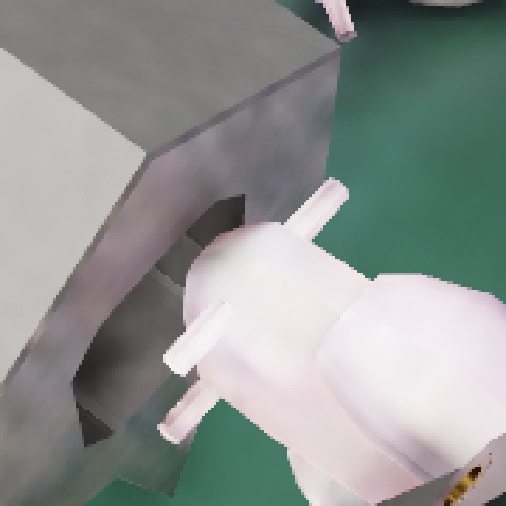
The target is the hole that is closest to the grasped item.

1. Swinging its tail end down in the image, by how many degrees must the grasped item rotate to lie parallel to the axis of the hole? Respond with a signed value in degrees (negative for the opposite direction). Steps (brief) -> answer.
Leading end at (202, 278)
30 mm back along its center line: (406, 422)
If it were straight, that would be at (403, 427)
The difference has a component of 5.7 px up in the image
At about 8.74 px/mm, that's 5.7 / 8.74 = 0.7 mm
Its tail end leans asin(0.7 / 30) = 1° that way, so its leading end points down in the image
=> 1
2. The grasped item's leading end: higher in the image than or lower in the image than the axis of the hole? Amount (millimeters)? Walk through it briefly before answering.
Leading end at (202, 278), hole at (162, 325)
Gap along the axis ≈ 2.1 mm
Pushed straight in, it lands at (189, 268)
Its miss has a component of 61.3 px up in the image
Scale that way ≈ 8.26 px/mm
Offset = 61.3 / 8.26 = 7.4 mm
=> 7.4 mm higher
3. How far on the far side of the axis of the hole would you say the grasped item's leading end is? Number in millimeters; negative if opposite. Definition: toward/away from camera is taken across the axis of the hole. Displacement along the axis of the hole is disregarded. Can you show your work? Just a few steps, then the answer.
Leading end at (202, 278), hole at (162, 325)
Gap along the axis ≈ 2.1 mm
Pushed straight in, it lands at (189, 268)
Its miss has a component of 11.8 px toward the camera
Scale that way ≈ 2.45 px/mm
Offset = 11.8 / 2.45 = 4.8 mm
=> -4.8
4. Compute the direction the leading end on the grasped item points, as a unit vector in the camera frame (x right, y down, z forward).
[-0.78, -0.58, 0.23]
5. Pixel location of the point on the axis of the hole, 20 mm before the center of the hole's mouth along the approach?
(289, 420)
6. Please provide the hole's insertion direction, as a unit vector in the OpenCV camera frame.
[-0.76, -0.60, 0.23]
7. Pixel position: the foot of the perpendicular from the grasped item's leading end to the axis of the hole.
(175, 334)
